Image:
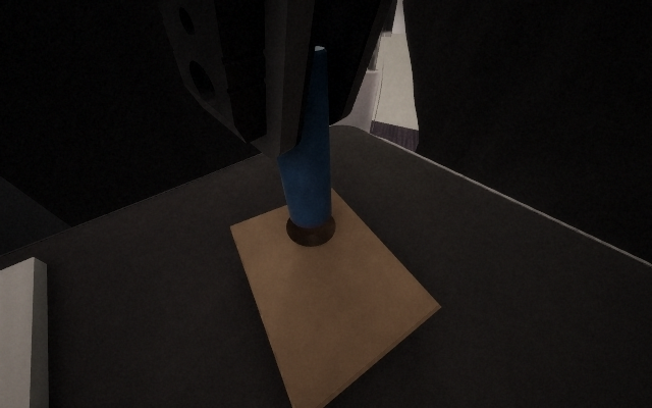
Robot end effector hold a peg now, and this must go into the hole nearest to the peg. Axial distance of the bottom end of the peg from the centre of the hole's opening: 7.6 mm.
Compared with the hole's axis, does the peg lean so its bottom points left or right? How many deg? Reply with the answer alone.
right, 4.1°
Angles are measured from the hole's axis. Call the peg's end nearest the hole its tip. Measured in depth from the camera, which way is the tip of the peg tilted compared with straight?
Toward the camera
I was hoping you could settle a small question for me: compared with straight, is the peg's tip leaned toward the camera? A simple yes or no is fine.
Yes
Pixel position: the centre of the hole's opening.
(311, 225)
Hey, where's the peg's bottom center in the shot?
(310, 213)
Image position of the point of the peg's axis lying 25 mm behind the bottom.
(303, 153)
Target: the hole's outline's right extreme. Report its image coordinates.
(335, 224)
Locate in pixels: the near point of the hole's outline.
(311, 246)
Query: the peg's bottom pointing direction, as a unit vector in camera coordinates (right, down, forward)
[0.04, 0.74, 0.67]
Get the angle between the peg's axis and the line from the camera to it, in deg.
46.0°
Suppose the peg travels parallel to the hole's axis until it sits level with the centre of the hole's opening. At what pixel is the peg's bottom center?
(311, 225)
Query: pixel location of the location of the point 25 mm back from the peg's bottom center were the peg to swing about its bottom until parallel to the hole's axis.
(309, 156)
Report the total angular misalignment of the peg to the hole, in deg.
5.8°
